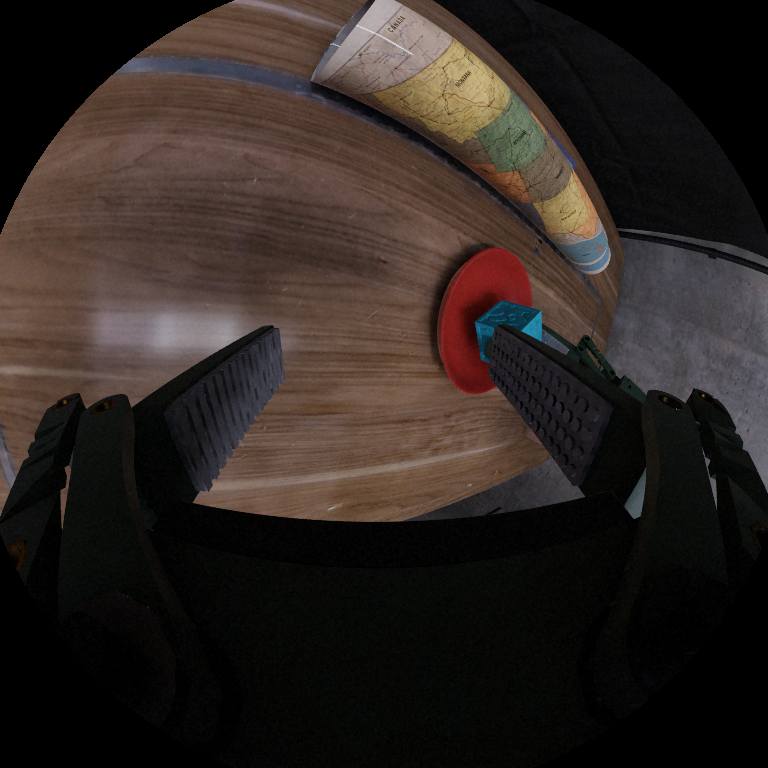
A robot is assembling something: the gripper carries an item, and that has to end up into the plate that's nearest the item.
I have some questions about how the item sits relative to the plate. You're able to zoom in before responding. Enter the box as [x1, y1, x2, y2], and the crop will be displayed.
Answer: [360, 210, 600, 450]
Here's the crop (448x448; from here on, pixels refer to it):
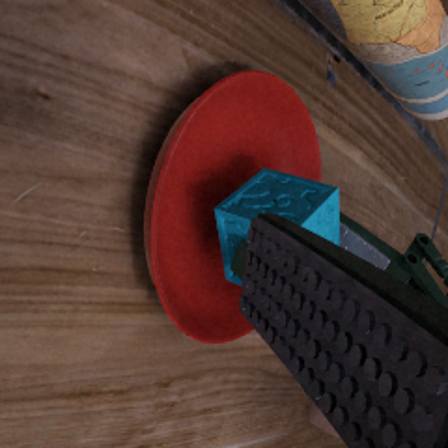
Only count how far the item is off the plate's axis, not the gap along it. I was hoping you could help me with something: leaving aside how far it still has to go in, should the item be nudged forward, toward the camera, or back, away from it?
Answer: back
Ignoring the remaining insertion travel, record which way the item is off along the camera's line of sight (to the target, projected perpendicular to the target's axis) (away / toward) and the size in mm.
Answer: Toward, 11.7 mm
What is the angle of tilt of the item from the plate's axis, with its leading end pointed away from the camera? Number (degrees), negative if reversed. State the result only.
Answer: -3
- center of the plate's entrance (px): [253, 212]
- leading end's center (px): [245, 223]
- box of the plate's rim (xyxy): [156, 75, 320, 340]
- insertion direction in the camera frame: [-0.54, -0.35, 0.77]
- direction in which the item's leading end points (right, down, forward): [-0.57, -0.37, 0.73]
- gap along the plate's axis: 4.3 mm
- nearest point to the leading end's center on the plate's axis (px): [259, 214]
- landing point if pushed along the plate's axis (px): [240, 221]
